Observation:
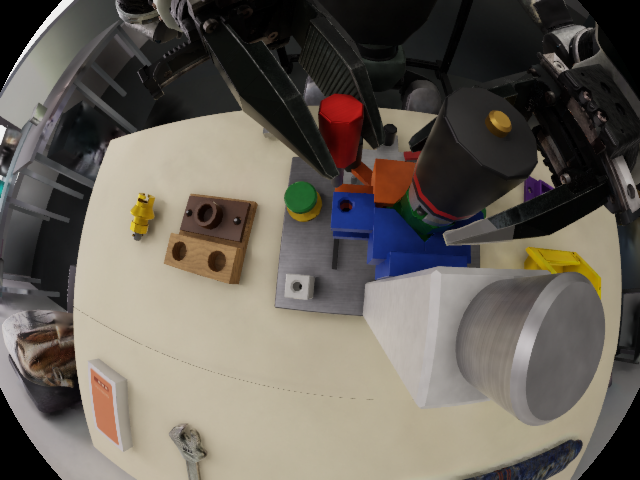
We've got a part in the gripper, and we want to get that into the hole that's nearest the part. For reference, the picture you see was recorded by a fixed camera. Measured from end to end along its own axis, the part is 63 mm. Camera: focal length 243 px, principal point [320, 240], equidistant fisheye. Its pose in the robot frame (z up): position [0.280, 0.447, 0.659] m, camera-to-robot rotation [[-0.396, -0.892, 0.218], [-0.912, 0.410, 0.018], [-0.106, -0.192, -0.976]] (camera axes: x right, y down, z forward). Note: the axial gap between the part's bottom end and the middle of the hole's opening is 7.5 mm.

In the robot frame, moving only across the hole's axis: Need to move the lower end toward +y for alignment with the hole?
no
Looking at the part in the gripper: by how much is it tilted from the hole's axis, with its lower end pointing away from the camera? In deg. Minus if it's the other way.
-1
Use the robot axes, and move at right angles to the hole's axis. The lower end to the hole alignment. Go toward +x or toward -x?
-x
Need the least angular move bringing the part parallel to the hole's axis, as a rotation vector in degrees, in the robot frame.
[-5, 0, 0]
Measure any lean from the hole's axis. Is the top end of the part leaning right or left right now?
Right
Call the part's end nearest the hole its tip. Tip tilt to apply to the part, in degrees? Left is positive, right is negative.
-4°
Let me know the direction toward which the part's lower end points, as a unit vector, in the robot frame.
[0.01, 0.08, -1.00]
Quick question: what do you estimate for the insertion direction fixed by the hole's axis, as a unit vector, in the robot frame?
[0.00, 0.00, -1.00]
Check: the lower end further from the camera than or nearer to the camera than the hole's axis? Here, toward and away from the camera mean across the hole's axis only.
further
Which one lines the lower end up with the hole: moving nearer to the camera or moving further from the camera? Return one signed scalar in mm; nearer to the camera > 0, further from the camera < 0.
9.0
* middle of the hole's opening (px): [346, 204]
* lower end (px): [336, 185]
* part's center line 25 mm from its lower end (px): [337, 163]
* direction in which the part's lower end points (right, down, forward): [0.03, 0.22, 0.98]
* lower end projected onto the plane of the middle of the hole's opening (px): [336, 191]
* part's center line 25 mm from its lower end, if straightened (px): [333, 164]
